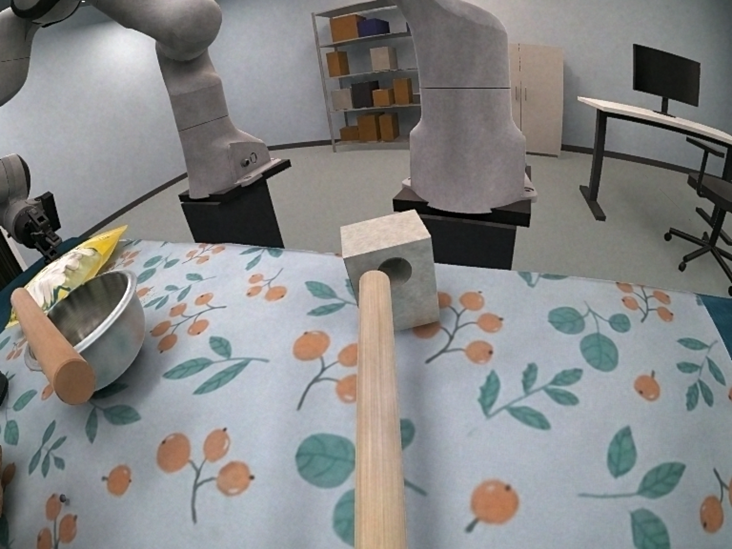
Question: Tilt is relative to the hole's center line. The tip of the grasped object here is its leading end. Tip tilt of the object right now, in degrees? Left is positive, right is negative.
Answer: -7°
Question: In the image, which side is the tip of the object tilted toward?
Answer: Right
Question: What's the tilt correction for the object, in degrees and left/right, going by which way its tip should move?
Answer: 7° left
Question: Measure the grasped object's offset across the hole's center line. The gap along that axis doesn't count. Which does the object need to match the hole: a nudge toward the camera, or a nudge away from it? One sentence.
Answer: It needs a nudge away from the camera.
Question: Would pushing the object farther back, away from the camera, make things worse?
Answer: No
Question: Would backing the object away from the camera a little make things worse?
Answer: No
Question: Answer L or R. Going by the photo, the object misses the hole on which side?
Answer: L
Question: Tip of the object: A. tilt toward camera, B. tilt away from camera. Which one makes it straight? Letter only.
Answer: B
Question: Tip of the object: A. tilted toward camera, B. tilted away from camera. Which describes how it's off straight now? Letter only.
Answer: A
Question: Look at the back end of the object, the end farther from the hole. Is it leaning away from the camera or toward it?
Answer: Away
